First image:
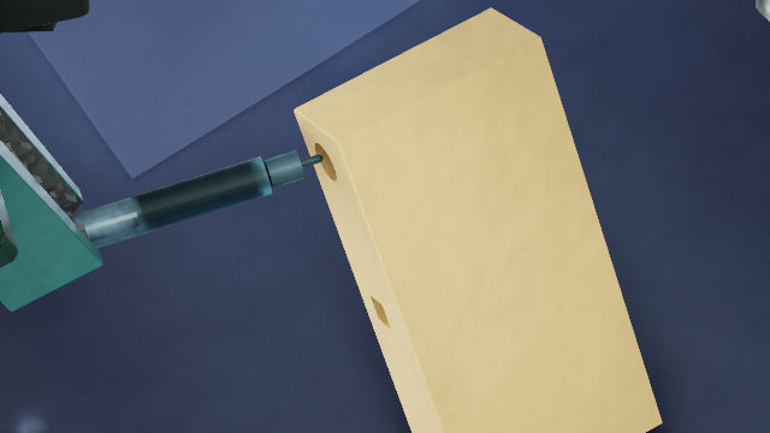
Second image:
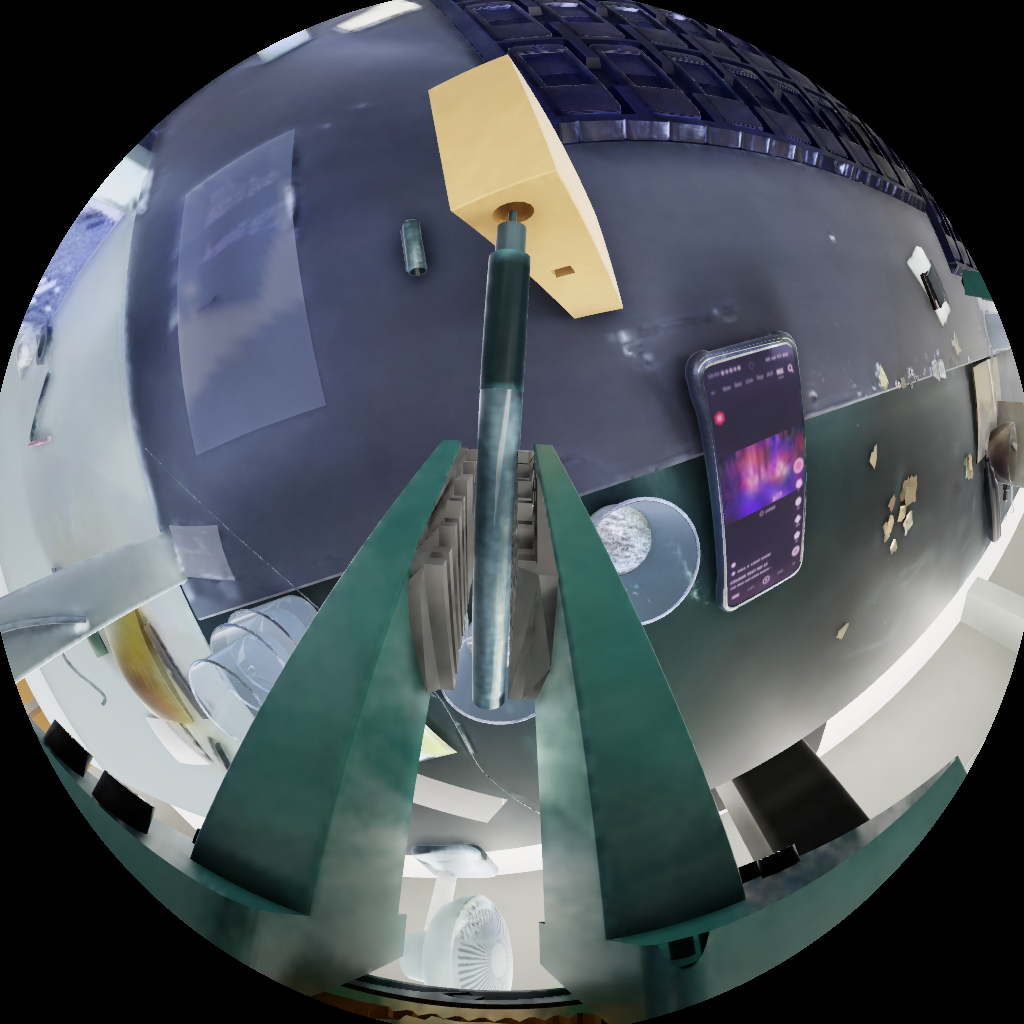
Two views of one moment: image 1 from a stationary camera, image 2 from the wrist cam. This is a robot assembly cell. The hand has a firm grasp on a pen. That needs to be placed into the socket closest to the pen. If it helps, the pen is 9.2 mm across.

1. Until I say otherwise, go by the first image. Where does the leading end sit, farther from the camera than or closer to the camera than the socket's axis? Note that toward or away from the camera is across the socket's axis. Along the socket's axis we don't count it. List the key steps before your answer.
The first image: leading end at (322, 157), socket at (325, 162)
The second image: leading end at (513, 210), socket at (513, 213)
Let g be the gap along the axis, d the offset away from the first image's camera, and s the offset downward in the first image
s ≈ -1.3 mm
In the first image it looks 0.0 mm out along the axis: 0.97 g + 0.25 d = 0.0
In the second image it looks 0.1 mm across the axis (right is positive): -0.72 d + 0.69 s = 0.1
Solving: g = 0.4 mm, d = -1.4 mm
Final answer: closer

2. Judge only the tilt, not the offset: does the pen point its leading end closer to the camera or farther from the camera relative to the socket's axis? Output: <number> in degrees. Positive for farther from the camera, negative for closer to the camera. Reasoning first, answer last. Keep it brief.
If it were straight, the pen would be seen about 76° from end-on
It's seen about 85° from end-on
Its tail end leans 85 - 76 = 9° farther from the camera, so its leading end points closer to the camera
Final answer: -9

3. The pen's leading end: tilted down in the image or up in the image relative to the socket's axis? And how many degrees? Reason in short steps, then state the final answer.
Leading end at (322, 157)
50 mm back along its center line: (117, 221)
If it were straight, that would be at (135, 254)
The difference has a component of 38.0 px up in the image
At about 4.34 px/mm, that's 38.0 / 4.34 = 8.8 mm
Its tail end leans asin(8.8 / 50) = 10° that way, so its leading end points down in the image
Final answer: down, 10 deg

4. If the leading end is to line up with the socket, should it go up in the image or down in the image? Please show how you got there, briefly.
Leading end at (322, 157), socket at (325, 162)
Gap along the axis ≈ 0.4 mm
Pushed straight in, it lands at (324, 156)
Its miss has a component of 5.6 px up in the image
Scale that way ≈ 4.28 px/mm
Offset = 5.6 / 4.28 = 1.3 mm
Final answer: down
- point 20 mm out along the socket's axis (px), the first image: (251, 200)
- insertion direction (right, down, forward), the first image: [0.85, -0.45, 0.26]
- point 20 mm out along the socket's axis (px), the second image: (530, 281)
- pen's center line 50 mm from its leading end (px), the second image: (500, 412)
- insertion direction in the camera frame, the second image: [-0.18, -0.96, -0.20]
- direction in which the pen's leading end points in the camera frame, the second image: [0.05, -0.97, -0.22]
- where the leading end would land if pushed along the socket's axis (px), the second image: (512, 209)
